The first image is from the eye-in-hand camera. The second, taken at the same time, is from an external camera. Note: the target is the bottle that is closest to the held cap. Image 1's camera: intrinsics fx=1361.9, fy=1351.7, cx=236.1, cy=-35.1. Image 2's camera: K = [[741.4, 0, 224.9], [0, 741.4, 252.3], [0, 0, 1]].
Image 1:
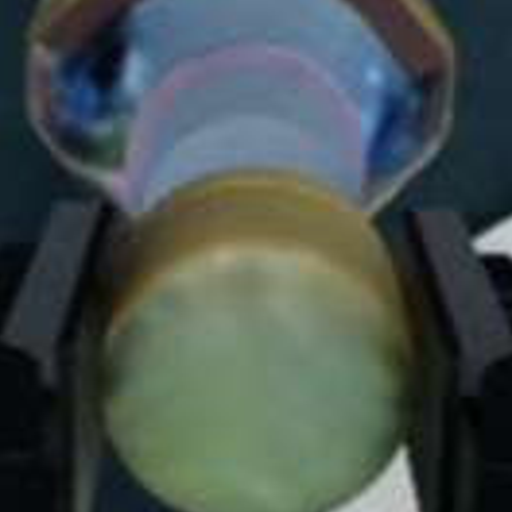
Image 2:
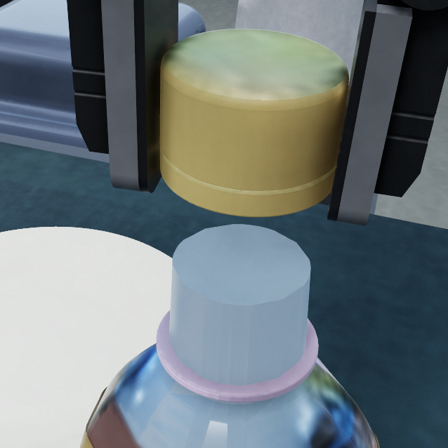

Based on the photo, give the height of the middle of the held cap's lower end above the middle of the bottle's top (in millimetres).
19.2 mm
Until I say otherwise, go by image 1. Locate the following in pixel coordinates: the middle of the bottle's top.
(249, 216)
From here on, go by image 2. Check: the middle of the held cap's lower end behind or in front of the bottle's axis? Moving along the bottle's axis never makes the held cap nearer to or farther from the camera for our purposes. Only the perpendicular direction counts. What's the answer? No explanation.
Behind
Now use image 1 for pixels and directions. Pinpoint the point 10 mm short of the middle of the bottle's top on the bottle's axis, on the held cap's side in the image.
(251, 248)
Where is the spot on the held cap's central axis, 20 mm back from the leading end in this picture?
(256, 386)
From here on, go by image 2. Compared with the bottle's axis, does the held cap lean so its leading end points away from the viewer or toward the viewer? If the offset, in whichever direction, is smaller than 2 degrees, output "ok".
ok
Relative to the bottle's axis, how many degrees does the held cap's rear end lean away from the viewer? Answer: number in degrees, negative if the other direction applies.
-1
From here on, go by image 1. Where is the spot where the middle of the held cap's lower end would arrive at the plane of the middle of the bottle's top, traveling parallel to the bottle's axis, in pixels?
(250, 231)
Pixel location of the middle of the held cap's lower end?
(254, 299)
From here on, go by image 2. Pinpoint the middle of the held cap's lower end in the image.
(248, 169)
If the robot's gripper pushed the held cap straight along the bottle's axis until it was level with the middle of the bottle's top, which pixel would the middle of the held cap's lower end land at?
(242, 255)
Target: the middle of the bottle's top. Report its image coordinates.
(241, 261)
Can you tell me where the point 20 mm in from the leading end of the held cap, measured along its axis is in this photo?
(256, 65)
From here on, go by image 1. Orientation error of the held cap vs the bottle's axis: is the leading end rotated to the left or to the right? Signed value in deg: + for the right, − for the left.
1
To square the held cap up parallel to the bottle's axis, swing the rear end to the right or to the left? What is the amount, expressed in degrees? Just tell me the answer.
Right, 1 degree
